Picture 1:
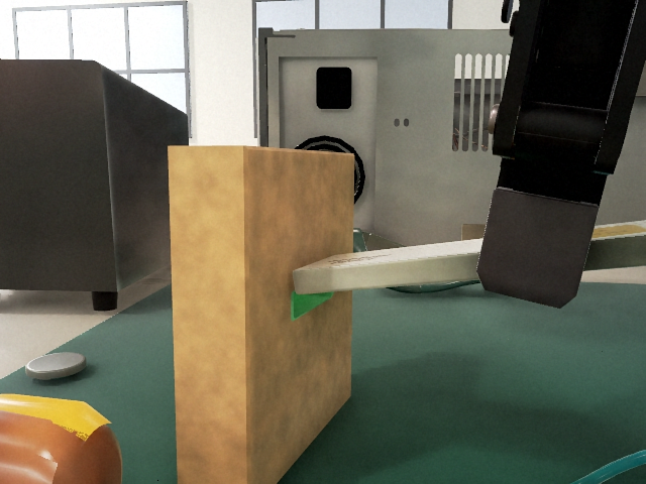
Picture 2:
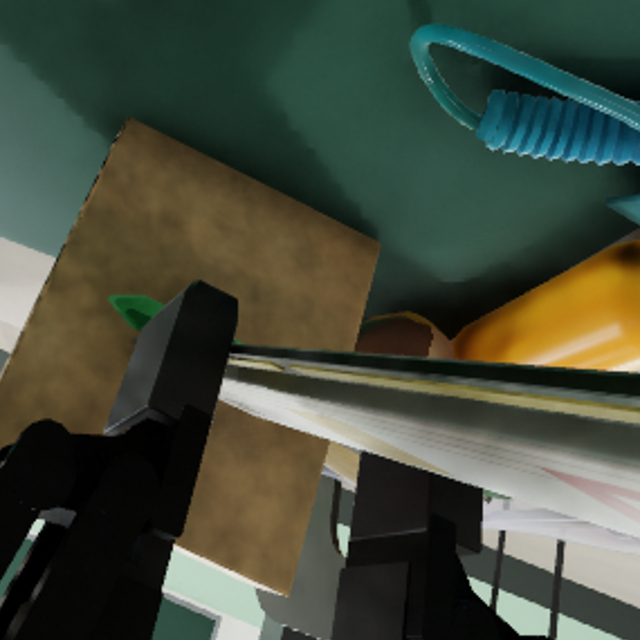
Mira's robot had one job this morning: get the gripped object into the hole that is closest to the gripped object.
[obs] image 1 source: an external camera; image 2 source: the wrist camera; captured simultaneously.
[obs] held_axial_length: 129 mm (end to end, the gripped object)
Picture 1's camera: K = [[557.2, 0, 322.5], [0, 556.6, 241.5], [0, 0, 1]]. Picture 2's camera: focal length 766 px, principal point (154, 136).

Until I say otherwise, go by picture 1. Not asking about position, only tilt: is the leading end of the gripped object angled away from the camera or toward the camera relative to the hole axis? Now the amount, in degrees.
Away, 4°
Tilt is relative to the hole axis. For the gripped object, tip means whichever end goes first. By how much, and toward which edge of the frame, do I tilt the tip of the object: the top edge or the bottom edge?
9° toward the top edge
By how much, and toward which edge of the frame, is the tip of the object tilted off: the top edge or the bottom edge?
9° toward the bottom edge
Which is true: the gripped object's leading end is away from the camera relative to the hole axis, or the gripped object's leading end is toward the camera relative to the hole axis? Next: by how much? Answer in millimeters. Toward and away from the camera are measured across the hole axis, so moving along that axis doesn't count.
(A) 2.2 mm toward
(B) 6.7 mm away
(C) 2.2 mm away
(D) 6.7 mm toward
D
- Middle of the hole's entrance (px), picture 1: (317, 292)
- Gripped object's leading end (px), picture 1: (319, 272)
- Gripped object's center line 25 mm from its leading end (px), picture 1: (412, 262)
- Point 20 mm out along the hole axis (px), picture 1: (389, 299)
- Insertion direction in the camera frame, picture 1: [-0.93, -0.06, 0.36]
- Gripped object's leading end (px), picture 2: (196, 371)
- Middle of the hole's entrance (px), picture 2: (181, 332)
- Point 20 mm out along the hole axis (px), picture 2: (213, 314)
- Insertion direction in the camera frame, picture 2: [-0.27, 0.40, 0.88]
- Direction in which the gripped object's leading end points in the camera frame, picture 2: [-0.23, 0.23, 0.94]
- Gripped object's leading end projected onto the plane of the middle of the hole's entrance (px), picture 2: (192, 372)
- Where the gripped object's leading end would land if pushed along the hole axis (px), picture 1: (310, 271)
